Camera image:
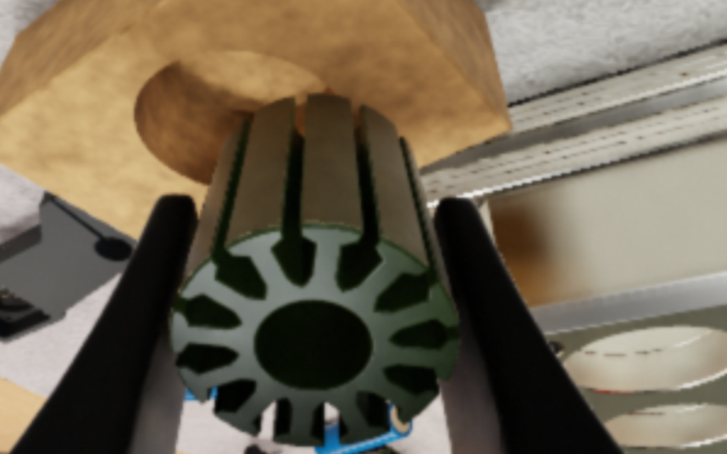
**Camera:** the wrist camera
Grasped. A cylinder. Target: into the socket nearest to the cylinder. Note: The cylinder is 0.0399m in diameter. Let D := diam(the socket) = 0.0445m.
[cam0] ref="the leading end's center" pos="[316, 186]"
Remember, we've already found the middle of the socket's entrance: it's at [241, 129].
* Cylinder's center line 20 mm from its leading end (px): [315, 248]
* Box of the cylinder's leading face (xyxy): [214, 92, 418, 269]
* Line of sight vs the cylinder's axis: 31 deg
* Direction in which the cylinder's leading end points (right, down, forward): [0.02, -0.42, 0.91]
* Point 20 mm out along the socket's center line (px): [231, 209]
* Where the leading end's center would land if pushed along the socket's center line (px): [317, 132]

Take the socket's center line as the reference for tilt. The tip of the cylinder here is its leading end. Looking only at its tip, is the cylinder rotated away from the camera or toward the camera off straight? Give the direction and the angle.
Away from the camera, 23°

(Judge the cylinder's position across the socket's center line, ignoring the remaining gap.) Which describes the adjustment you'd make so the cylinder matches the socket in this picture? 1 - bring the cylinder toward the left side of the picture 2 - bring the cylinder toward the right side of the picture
1

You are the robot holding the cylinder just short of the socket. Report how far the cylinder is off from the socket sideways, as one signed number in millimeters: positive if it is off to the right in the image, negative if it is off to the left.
+16 mm
